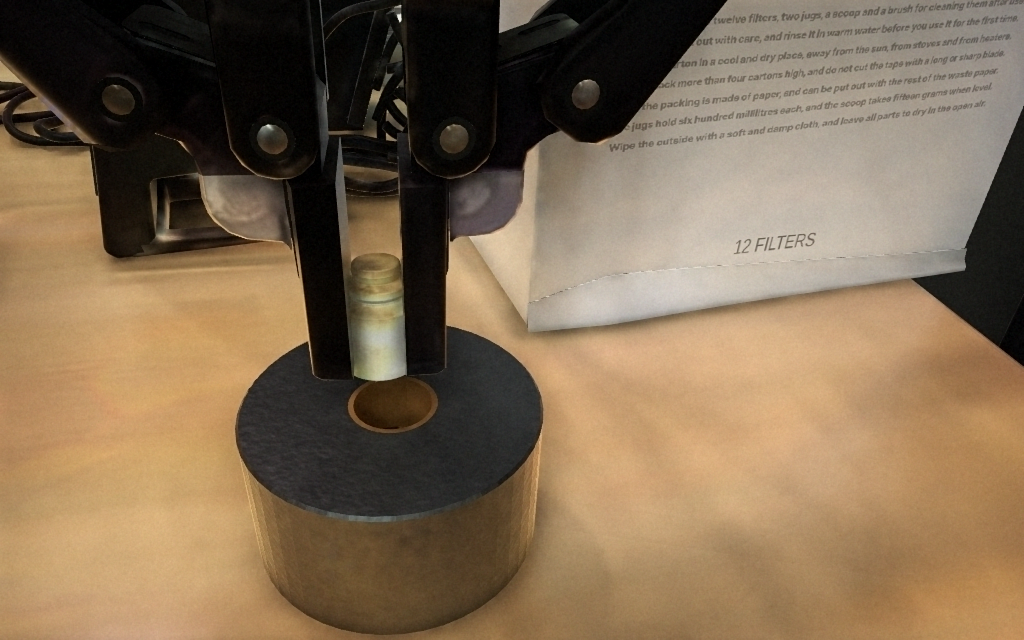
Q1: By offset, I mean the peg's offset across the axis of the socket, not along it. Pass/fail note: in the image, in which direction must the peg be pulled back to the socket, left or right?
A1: Right
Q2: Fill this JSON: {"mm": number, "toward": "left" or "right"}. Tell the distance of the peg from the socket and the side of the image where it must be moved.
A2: {"mm": 1.7, "toward": "right"}
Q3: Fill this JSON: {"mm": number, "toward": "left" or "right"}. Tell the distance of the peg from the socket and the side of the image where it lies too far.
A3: {"mm": 1.7, "toward": "left"}
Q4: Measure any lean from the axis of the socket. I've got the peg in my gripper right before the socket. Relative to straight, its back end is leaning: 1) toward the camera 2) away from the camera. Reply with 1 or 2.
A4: 2
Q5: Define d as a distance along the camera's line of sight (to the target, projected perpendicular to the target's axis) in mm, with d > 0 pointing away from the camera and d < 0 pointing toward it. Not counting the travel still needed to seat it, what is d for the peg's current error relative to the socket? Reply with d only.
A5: 3.6
